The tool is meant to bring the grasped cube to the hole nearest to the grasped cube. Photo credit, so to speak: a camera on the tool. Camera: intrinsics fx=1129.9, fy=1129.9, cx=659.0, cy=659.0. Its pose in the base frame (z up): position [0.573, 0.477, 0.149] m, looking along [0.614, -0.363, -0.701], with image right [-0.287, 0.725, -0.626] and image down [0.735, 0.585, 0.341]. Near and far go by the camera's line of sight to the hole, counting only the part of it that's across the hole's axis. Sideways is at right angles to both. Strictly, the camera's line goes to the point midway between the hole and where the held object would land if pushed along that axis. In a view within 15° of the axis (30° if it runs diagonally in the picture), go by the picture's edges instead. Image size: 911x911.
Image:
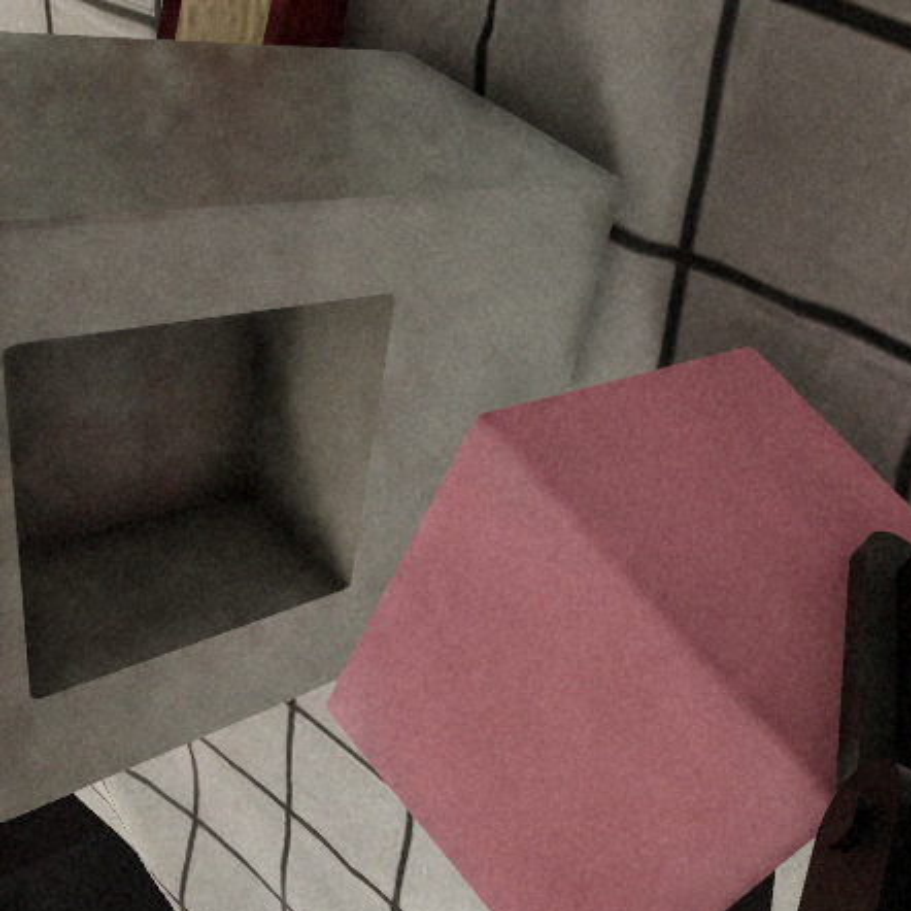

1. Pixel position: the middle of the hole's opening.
(215, 493)
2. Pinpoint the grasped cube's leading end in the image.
(538, 519)
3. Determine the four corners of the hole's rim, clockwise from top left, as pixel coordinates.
(2, 346), (396, 291), (350, 587), (28, 703)
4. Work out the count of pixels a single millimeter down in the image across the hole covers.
7.4
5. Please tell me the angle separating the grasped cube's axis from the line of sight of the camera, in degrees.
70.9°
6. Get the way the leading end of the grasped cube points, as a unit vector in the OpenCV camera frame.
[-0.65, -0.74, 0.17]
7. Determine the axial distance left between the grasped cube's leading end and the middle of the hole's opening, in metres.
0.041 m
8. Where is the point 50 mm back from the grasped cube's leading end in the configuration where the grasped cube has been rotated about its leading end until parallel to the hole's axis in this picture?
(854, 769)
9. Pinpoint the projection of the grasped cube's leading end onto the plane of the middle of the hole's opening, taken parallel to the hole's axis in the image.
(335, 359)
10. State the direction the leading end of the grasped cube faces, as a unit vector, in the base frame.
[-0.25, -0.97, 0.04]
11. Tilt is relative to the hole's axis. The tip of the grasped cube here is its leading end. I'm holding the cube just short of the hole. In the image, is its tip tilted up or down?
Up
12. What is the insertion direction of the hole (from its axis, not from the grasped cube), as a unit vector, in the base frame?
[0.00, -1.00, 0.00]
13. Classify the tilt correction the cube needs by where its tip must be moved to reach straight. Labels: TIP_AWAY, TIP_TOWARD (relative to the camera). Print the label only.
TIP_AWAY
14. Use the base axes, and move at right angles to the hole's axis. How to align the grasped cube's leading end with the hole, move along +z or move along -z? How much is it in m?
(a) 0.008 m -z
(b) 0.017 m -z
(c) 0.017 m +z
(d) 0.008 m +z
c
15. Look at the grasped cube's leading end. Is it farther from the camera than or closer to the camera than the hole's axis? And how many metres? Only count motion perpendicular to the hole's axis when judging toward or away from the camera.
0.000 m
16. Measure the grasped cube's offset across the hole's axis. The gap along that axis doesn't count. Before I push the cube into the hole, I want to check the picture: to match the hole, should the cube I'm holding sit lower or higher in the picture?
lower
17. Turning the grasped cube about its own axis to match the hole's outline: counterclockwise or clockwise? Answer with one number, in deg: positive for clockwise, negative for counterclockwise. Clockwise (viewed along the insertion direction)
-2.3
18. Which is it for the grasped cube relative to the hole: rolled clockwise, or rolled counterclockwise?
clockwise
